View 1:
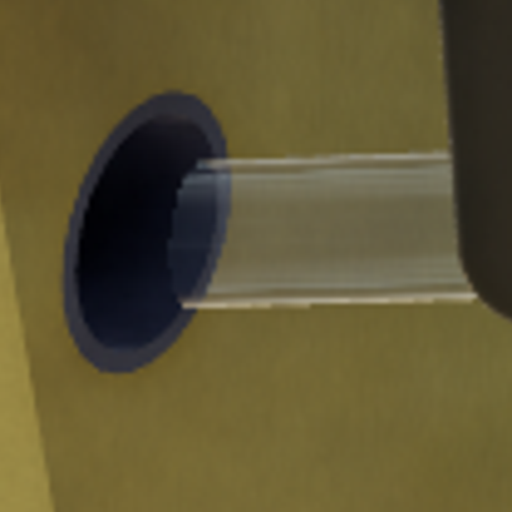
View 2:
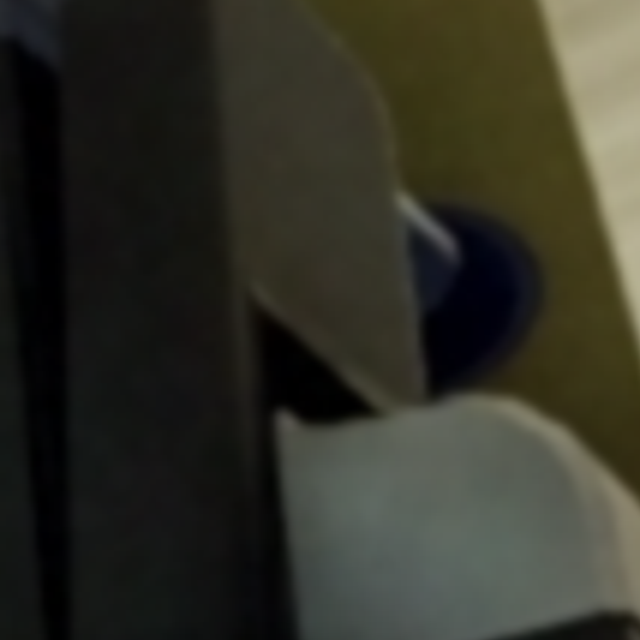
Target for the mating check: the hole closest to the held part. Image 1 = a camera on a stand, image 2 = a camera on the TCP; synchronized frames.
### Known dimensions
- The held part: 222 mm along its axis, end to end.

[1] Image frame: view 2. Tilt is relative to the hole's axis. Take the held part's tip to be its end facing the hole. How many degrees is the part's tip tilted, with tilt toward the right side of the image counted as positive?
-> 14°
